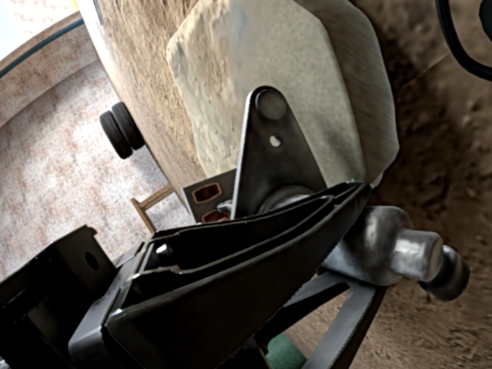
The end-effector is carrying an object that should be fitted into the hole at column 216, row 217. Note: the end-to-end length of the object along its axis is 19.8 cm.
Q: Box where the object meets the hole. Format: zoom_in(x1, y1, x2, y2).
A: zoom_in(160, 150, 260, 250)
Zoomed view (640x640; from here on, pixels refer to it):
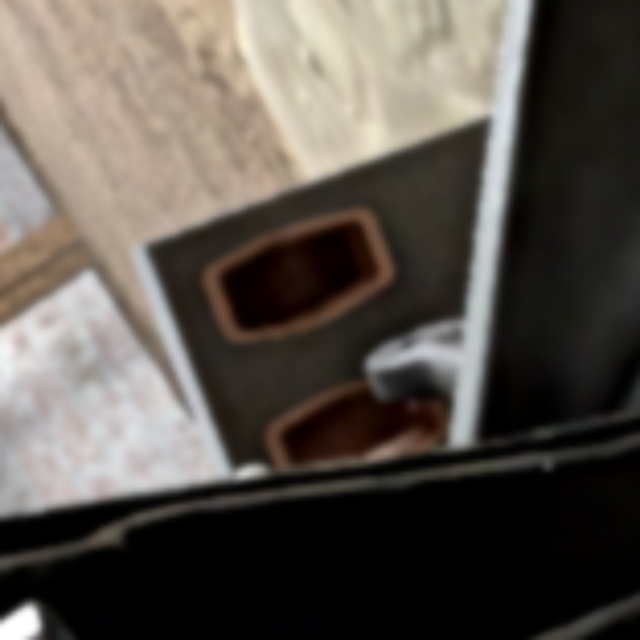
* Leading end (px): [413, 354]
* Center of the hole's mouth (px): [360, 433]
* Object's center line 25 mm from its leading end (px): [471, 364]
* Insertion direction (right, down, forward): [-0.33, 0.05, 0.94]
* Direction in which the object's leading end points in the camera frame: [-0.38, 0.03, 0.92]
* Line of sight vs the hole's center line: 13 degrees
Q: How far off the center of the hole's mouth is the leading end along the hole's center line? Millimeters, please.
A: Can't tell exactly when looking along the axis: roughly 0 to 22 mm. A look from the side would help.
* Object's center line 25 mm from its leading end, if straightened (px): [460, 359]
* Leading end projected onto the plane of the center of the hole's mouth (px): [395, 352]
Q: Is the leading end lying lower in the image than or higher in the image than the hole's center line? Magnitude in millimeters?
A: 12 mm higher
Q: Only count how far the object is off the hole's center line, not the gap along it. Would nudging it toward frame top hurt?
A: Yes
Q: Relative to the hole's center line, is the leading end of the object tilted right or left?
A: Left
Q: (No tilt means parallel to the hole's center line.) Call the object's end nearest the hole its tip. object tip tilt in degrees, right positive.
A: -3
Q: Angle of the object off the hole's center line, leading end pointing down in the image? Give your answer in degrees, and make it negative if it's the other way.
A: -1
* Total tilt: 4 degrees
